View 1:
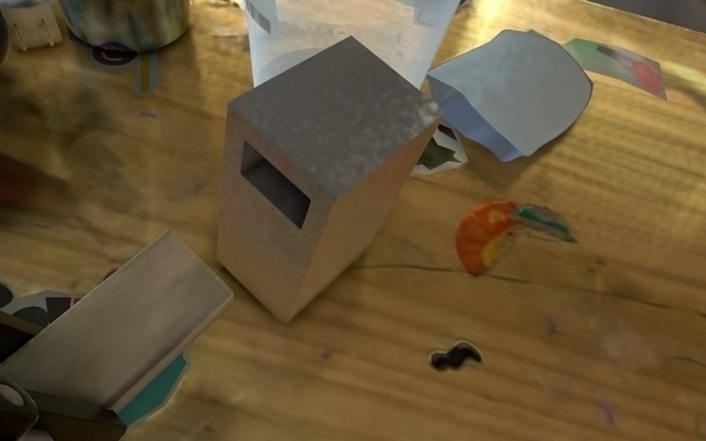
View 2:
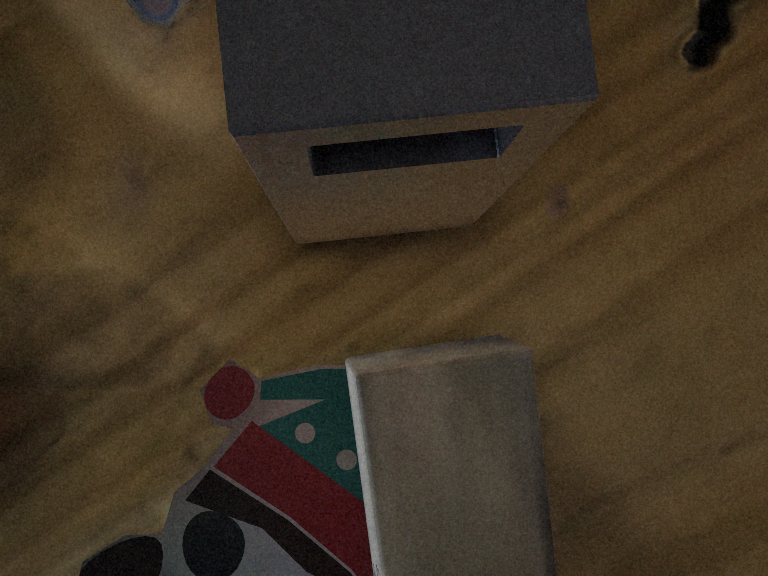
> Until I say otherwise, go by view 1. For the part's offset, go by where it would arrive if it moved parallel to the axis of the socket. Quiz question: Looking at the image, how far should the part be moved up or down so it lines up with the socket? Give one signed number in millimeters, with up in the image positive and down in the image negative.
+6.8 mm
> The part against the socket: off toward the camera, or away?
away
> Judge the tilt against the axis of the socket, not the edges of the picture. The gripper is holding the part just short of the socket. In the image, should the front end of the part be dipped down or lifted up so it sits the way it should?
down
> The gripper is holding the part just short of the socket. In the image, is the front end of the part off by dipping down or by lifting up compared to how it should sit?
up
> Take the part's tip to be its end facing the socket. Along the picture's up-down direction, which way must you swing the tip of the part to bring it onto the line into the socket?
Downward
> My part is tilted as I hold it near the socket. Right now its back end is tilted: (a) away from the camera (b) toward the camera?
a
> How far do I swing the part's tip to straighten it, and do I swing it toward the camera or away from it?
8°, away from the camera
